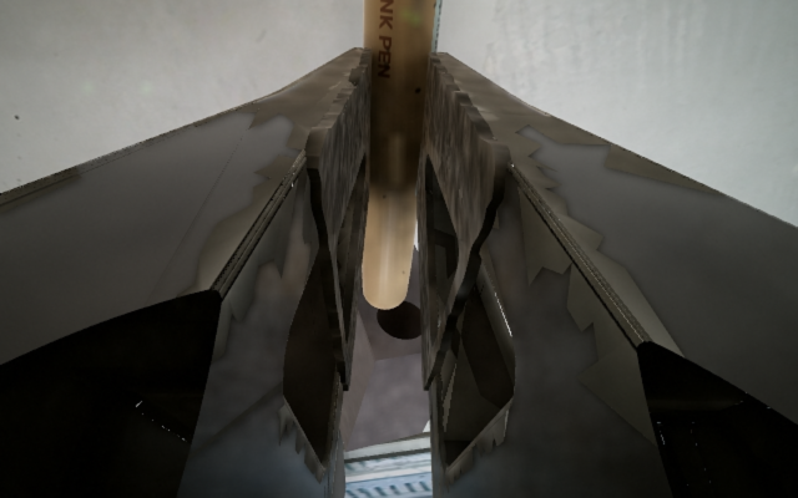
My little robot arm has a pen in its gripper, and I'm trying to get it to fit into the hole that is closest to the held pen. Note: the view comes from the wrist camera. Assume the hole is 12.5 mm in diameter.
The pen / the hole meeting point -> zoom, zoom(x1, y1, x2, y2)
zoom(200, 130, 490, 420)
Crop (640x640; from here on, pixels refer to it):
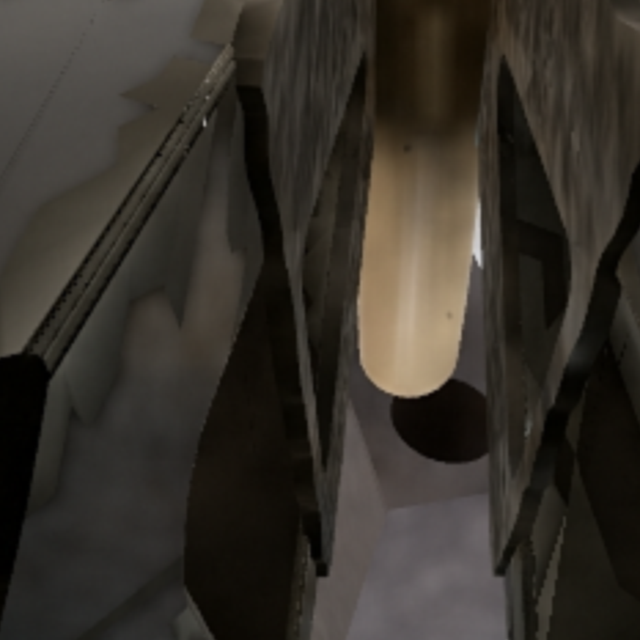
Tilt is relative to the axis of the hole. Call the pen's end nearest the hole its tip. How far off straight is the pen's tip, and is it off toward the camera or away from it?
3°, toward the camera
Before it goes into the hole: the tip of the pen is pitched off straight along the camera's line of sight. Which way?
Toward the lens
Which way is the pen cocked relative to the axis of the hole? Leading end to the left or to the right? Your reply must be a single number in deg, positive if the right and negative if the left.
10
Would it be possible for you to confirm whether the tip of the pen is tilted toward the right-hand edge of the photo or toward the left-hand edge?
It is tilted toward the right-hand edge.
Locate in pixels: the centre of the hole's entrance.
(445, 417)
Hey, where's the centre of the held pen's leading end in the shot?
(406, 380)
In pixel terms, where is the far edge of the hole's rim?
(457, 379)
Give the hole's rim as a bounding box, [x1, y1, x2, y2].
[390, 375, 499, 463]
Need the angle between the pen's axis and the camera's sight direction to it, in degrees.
48
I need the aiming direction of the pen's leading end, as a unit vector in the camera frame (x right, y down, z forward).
[-0.07, 0.81, 0.58]
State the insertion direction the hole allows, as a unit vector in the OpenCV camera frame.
[-0.22, 0.74, 0.63]
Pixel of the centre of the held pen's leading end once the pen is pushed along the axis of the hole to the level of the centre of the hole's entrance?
(399, 406)
